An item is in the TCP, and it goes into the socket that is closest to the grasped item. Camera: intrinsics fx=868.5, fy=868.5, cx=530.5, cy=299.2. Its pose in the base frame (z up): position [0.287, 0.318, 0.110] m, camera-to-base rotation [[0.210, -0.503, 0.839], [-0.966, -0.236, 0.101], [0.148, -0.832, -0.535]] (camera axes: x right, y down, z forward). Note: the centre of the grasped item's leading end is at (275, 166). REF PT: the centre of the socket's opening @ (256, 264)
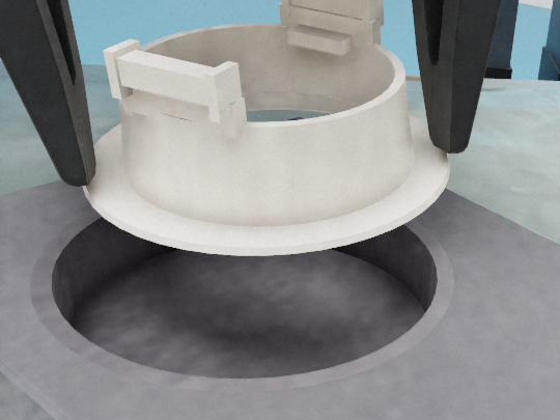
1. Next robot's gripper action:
Swing the item's upper end 4° right, pivoting on its lower end. Move the item 3.5 mm left and 9.8 mm toward the camera. Then slide it straight in.
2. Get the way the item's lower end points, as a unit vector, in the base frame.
[0.06, -0.05, -1.00]
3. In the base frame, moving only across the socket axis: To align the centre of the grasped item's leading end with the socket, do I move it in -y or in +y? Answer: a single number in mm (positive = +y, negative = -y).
-1.3
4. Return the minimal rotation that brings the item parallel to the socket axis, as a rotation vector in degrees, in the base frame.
[3, 3, 0]
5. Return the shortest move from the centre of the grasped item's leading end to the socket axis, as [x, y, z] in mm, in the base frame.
[-10.4, -1.3, 0.0]
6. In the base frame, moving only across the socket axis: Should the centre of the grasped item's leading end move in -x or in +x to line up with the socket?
-x
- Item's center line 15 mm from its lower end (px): (267, 85)
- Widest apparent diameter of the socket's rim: 385 px
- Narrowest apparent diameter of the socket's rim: 195 px
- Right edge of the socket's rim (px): (435, 264)
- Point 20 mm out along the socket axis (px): (253, 161)
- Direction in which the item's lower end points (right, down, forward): [-0.09, 0.81, 0.58]
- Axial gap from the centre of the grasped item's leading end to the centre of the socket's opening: 14.6 mm
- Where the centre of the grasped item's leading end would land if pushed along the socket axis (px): (276, 237)
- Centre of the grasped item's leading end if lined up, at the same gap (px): (254, 190)
